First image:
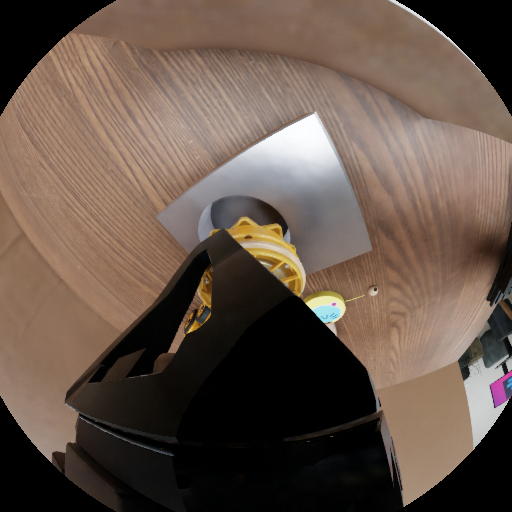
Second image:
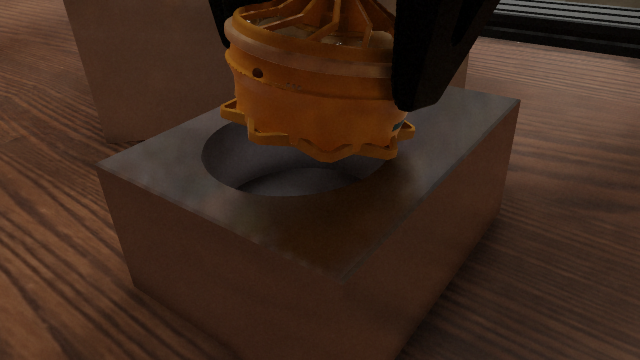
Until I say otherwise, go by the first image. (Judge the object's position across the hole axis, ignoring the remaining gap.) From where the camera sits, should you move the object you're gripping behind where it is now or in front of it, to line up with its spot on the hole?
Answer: In front
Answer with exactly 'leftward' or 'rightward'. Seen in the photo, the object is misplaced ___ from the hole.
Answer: rightward
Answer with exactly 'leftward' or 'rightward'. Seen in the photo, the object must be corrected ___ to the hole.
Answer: leftward
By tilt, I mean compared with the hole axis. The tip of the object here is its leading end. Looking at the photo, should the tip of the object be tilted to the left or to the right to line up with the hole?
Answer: To the right.
